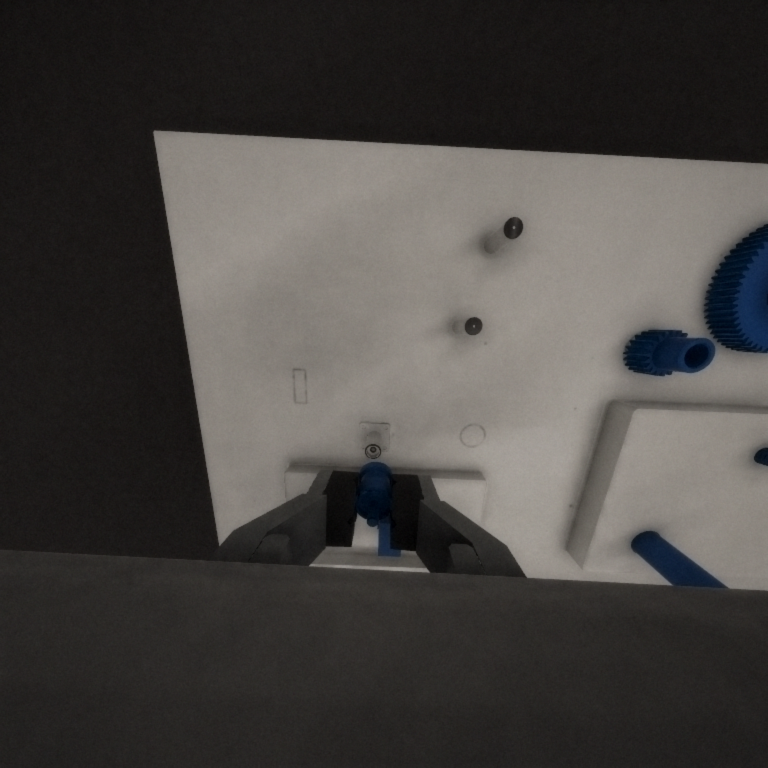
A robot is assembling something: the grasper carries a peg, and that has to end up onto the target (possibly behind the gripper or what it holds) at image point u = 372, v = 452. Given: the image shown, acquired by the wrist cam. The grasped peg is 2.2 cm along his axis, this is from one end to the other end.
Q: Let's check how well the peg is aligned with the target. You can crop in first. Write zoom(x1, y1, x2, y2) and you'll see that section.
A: zoom(300, 400, 450, 550)
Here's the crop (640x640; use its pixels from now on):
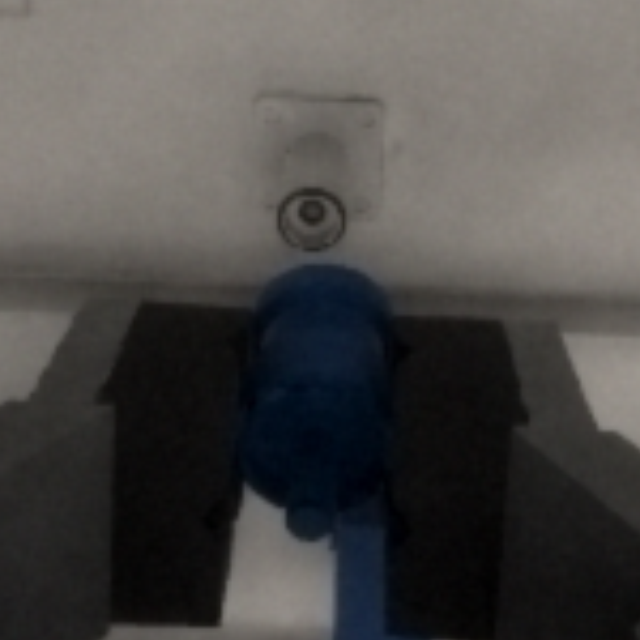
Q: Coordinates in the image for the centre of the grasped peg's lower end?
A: (323, 328)
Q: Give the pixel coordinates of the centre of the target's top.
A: (311, 221)
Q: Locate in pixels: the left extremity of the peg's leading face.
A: (246, 322)
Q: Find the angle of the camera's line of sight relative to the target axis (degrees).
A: 31°
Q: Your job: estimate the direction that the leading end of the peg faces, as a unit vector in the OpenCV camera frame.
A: [0.01, -0.23, 0.97]
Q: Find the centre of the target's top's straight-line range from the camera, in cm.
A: 11.9 cm
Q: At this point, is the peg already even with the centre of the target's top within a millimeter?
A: No
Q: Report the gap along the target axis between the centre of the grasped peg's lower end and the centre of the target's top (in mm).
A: 22.6 mm
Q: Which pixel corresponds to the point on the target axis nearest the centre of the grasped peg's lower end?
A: (299, 346)
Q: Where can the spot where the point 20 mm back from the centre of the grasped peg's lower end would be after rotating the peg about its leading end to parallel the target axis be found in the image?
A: (313, 498)
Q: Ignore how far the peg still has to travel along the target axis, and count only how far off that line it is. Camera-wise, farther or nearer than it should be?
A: Nearer
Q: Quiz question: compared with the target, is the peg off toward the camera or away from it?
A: Toward it
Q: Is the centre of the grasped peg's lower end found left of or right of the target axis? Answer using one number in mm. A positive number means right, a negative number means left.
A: +2.1
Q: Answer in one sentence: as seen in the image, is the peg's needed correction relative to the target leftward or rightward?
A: Its needed correction is leftward.
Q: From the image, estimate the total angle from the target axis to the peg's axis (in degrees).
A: 1°
